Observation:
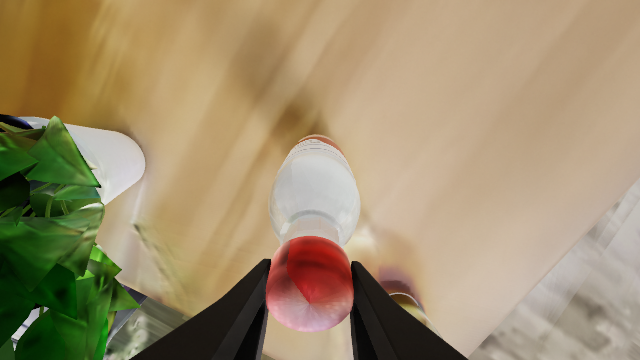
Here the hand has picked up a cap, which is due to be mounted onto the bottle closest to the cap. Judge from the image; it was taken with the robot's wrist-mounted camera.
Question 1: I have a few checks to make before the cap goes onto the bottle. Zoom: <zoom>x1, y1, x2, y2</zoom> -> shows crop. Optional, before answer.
<zoom>250, 190, 380, 320</zoom>
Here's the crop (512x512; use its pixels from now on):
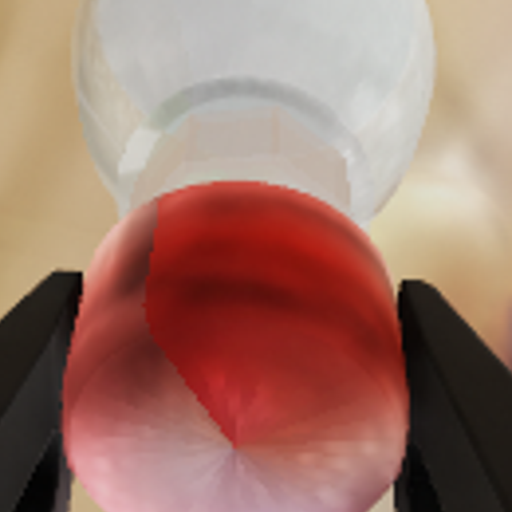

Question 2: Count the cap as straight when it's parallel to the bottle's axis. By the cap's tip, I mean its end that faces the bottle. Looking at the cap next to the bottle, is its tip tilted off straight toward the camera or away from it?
Its tip is tilted off toward the camera.

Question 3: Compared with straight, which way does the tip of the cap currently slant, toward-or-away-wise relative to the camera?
Toward the camera

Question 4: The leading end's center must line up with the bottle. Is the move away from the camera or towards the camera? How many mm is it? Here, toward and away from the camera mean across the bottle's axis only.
0 mm

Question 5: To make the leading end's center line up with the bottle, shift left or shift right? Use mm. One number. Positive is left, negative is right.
0

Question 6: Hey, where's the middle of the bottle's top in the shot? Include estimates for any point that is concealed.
(240, 261)

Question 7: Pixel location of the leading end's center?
(240, 310)

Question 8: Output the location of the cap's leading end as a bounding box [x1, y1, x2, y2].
[83, 180, 396, 426]

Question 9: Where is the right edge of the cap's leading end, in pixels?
(399, 316)

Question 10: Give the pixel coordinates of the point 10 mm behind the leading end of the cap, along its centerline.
(238, 385)

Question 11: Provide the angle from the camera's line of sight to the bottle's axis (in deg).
30

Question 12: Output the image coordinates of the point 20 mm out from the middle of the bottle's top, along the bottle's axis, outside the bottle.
(235, 372)

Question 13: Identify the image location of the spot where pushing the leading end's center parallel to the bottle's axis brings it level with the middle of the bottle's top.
(242, 259)
